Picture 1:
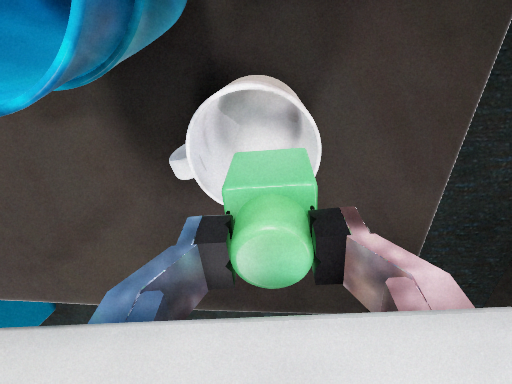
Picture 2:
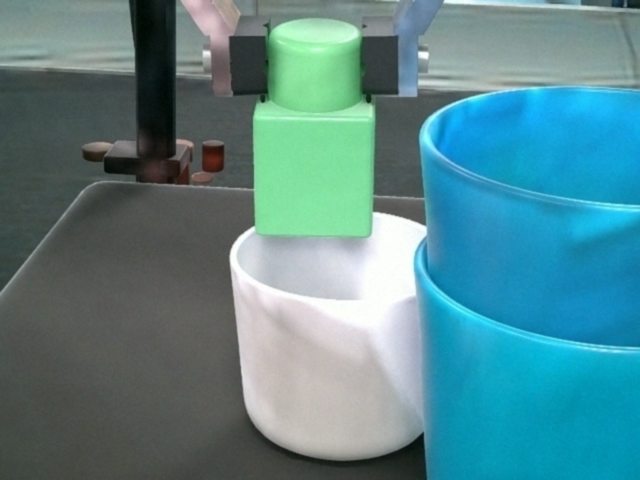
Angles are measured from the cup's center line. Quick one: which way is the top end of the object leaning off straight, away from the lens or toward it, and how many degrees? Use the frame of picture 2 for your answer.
Toward the lens, 4°

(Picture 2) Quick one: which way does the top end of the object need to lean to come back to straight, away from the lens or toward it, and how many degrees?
Away from the lens, 4°

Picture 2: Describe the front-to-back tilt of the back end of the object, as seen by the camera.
Leaning toward the camera

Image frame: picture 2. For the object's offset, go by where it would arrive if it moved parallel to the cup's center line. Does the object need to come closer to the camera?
Yes.

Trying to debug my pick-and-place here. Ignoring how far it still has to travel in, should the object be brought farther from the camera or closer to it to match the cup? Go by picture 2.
Closer

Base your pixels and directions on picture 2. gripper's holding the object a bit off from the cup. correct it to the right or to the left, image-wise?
to the right

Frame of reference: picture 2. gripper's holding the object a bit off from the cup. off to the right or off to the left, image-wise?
to the left

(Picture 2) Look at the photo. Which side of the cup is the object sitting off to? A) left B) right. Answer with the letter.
A
